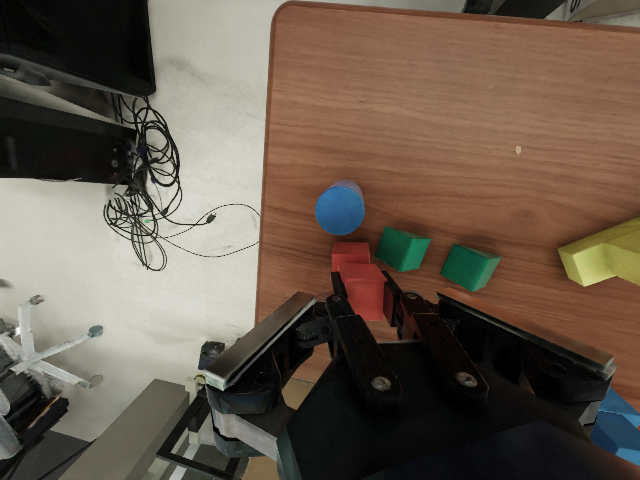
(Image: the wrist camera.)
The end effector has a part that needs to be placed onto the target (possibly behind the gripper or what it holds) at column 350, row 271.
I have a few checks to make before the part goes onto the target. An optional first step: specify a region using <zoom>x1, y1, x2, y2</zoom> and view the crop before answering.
<zoom>310, 230, 410, 330</zoom>
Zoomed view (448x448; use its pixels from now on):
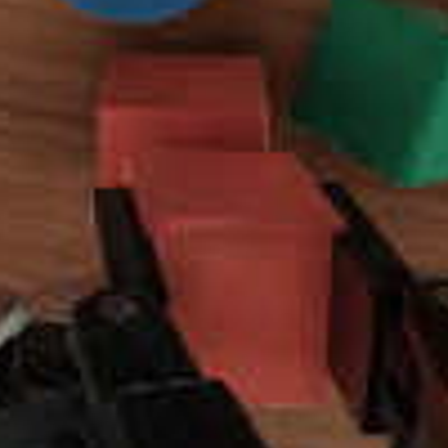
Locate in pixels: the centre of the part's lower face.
(202, 231)
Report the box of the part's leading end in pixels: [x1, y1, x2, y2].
[113, 145, 293, 313]
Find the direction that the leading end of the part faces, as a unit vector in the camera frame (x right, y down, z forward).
[-0.03, -0.23, 0.97]
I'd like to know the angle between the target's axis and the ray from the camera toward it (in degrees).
25 degrees
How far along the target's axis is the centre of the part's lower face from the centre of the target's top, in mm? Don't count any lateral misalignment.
5.9 mm
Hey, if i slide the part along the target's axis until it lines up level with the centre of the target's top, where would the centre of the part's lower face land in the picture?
(202, 215)
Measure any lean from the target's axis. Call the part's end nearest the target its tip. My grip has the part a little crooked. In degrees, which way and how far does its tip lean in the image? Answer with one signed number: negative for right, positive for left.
10°
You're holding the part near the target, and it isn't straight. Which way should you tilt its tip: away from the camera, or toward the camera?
toward
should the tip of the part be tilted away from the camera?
no
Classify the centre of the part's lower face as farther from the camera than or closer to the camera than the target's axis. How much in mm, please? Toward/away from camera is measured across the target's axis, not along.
farther, 5.3 mm
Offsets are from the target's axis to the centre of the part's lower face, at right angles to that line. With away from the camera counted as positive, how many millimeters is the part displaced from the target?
5.3 mm
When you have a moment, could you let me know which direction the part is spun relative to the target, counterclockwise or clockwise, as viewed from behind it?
Clockwise
